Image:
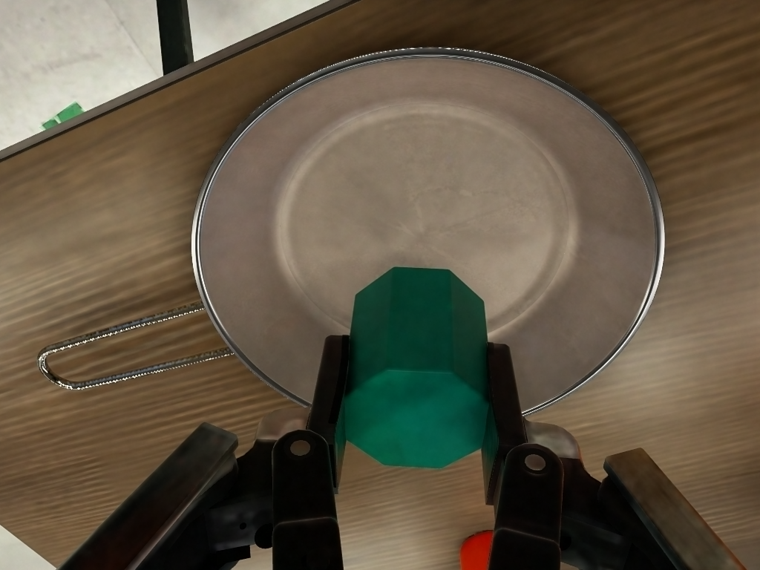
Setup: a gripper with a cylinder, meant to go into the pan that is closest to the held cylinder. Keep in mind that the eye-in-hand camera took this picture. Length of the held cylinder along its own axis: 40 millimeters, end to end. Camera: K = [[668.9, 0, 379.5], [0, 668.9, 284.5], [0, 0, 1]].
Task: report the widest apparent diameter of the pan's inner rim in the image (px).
452 px

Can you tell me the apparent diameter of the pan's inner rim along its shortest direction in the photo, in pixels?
367 px

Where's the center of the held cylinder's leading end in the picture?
x=418, y=316

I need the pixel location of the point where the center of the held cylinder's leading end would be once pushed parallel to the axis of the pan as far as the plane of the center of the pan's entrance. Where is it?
x=418, y=303

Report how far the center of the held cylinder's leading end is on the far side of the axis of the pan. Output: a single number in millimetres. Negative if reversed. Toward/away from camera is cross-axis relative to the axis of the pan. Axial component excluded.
8.7

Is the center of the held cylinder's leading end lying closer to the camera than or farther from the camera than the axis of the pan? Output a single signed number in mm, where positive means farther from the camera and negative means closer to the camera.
8.7

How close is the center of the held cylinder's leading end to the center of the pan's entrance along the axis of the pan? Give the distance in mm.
6.3 mm

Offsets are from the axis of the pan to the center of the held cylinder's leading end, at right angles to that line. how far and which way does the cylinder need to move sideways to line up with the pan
1.6 mm right

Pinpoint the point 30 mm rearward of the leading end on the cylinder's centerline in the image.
x=416, y=393

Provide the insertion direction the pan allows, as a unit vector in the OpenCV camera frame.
[0.05, -0.61, 0.79]

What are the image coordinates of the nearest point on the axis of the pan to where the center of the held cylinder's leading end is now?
x=423, y=293

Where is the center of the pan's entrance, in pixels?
x=423, y=280

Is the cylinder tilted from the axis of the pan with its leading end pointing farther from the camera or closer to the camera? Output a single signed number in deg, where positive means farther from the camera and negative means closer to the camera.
-1.6

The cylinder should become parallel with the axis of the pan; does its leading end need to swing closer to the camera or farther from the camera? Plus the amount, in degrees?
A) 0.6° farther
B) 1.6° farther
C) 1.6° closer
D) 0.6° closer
B

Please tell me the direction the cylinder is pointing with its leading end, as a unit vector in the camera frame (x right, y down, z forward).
[0.06, -0.63, 0.78]

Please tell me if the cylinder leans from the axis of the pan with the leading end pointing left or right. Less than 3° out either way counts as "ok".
ok
